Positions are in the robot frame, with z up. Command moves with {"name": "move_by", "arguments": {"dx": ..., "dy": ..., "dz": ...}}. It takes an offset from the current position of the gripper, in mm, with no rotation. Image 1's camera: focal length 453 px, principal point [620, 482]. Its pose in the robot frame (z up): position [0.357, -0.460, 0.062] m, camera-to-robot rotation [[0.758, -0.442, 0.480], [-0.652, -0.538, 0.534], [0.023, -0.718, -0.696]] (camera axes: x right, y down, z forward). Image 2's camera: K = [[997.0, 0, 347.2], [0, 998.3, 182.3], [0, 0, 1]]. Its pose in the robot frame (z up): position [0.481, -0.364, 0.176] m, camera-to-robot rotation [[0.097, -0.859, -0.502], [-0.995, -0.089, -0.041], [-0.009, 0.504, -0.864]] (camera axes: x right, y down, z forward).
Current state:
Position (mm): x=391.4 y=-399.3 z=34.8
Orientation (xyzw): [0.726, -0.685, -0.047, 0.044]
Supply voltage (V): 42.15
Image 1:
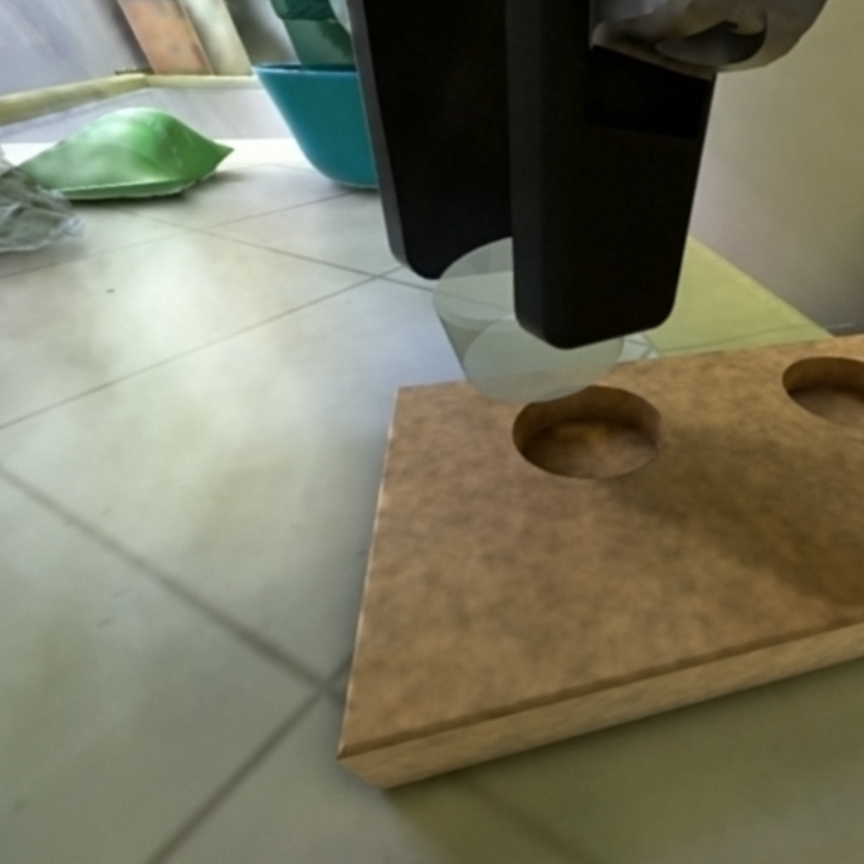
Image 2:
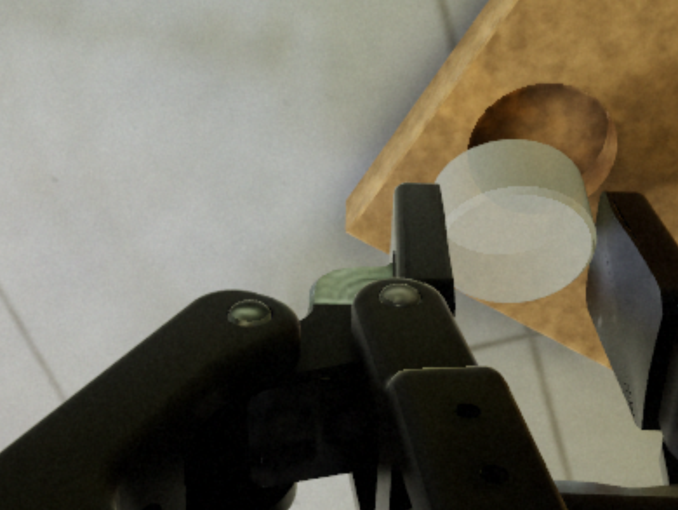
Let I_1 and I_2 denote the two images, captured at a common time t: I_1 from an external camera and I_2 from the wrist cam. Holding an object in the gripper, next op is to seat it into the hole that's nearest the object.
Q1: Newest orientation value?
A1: [0.726, -0.685, -0.047, 0.044]

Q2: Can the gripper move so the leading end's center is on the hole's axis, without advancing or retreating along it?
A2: {"name": "move_by", "arguments": {"dx": 3.3, "dy": -7.7, "dz": 0.0}}
